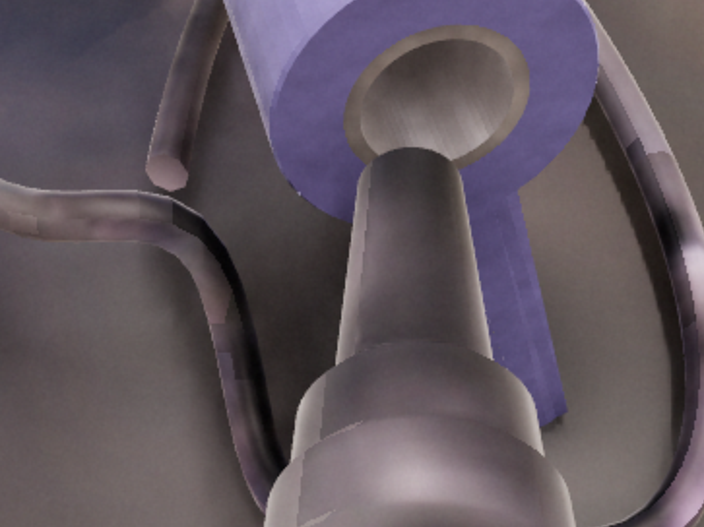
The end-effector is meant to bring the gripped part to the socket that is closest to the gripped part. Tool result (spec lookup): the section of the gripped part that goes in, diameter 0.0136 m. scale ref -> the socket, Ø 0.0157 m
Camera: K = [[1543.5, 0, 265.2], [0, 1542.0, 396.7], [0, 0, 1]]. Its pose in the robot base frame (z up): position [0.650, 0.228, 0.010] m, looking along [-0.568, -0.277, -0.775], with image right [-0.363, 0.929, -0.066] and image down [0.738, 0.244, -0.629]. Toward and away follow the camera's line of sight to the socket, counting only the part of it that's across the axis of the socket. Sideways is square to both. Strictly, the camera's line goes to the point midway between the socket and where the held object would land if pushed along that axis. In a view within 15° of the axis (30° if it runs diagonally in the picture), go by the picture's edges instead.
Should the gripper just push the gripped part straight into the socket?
Not yet. Swing the gripped part's back end 13 degrees to the right and 6 degrees further from the camera, pivoting on its leading end. Shift the gripped part 5.5 mm to the right. Then push it straight in.
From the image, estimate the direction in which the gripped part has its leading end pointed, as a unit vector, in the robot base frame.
[-0.95, -0.32, -0.02]
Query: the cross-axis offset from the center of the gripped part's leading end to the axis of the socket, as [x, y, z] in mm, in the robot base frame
[-2.8, 4.3, 1.7]
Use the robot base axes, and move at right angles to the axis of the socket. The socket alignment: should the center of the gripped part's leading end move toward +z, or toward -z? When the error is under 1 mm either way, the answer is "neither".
+z
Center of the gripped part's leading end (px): [409, 186]
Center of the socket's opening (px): [437, 105]
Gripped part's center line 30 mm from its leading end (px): [415, 430]
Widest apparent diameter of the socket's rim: 161 px
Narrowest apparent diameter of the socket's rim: 117 px
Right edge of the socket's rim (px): [512, 72]
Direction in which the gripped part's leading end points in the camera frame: [0.04, -0.77, 0.64]
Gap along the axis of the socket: 8.7 mm
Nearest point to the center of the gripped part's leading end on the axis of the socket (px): [462, 162]
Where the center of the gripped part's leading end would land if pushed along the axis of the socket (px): [386, 128]
